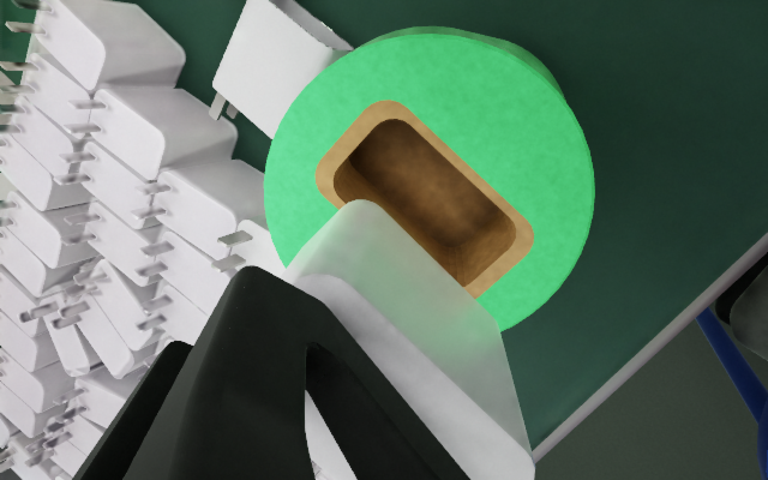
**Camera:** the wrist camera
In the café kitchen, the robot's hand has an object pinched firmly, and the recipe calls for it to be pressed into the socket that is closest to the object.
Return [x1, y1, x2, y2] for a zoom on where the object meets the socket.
[230, 0, 680, 450]
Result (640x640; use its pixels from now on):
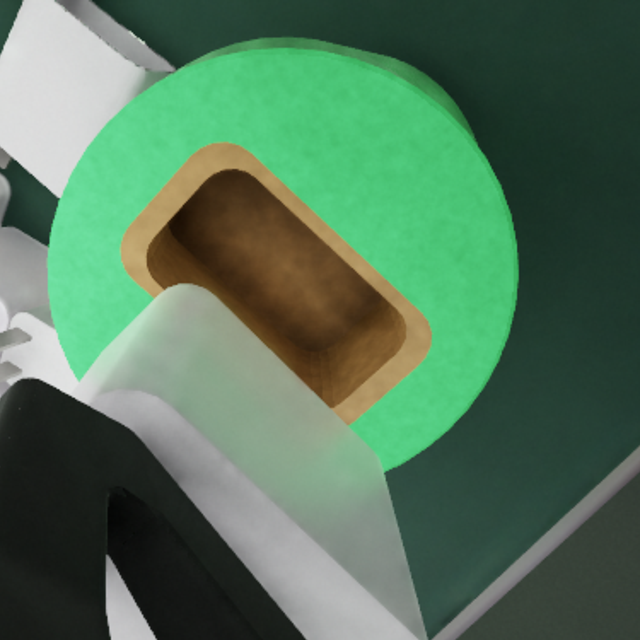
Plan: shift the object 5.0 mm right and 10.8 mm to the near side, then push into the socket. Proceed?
Not yet. Tilt the object's rear end 6° to the far side, pivoting on its leading end. Turn it 2° counterclockwise, as seen from its rear end. Then make that move, and push it straight in.
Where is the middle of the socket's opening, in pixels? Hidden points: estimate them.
x=276, y=296
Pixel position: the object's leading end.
x=238, y=425
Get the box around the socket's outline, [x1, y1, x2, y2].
[132, 153, 421, 423]
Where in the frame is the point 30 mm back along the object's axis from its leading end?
x=225, y=510
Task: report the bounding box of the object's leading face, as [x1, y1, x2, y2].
[77, 266, 399, 569]
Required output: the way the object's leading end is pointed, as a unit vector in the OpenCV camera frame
[0.08, -0.28, 0.96]
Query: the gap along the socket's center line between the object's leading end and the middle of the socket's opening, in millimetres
36.9 mm
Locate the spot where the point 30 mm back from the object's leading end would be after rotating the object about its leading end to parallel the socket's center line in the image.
x=225, y=531
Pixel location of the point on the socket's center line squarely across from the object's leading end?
x=273, y=371
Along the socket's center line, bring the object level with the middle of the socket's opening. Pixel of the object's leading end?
x=248, y=342
